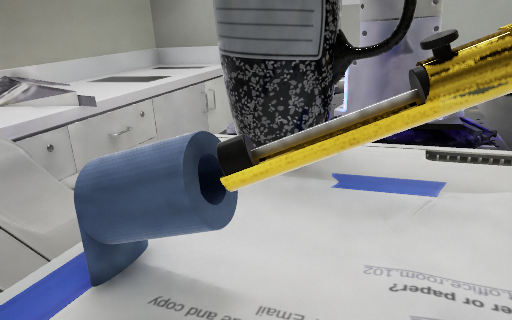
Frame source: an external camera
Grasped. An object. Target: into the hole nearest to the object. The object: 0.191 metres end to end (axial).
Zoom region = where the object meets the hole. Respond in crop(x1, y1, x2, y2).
crop(160, 0, 440, 280)
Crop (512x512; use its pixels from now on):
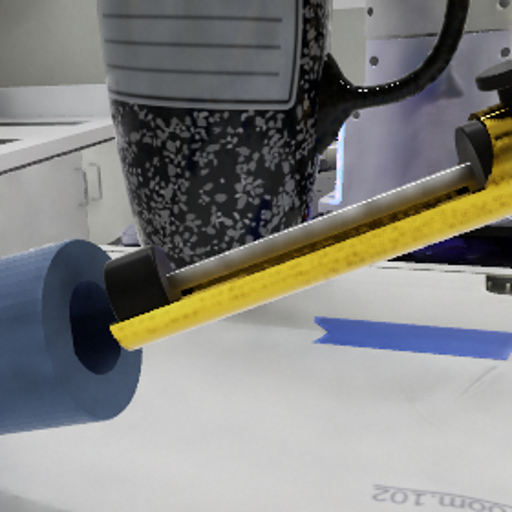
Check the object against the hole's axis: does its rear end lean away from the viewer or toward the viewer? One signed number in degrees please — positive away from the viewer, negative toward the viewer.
13
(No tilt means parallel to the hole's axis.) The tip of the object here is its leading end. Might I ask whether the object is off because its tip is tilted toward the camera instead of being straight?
Yes
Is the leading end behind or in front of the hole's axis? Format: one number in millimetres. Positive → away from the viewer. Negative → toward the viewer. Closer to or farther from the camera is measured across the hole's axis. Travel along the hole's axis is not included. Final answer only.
-1.8
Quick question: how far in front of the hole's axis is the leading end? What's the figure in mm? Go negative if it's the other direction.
1.8
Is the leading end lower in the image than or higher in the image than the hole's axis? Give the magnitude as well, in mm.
higher, 2.9 mm
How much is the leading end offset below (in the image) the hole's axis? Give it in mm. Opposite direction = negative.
-2.9
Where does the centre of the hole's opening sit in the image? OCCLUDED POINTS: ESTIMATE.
[97, 328]
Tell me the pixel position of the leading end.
[116, 308]
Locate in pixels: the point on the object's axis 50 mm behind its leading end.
[373, 213]
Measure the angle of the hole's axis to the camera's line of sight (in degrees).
58 degrees
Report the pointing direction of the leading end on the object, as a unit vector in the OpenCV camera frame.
[-0.92, 0.34, 0.21]
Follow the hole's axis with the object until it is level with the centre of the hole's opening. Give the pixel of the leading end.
[89, 314]
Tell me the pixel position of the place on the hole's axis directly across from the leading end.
[124, 322]
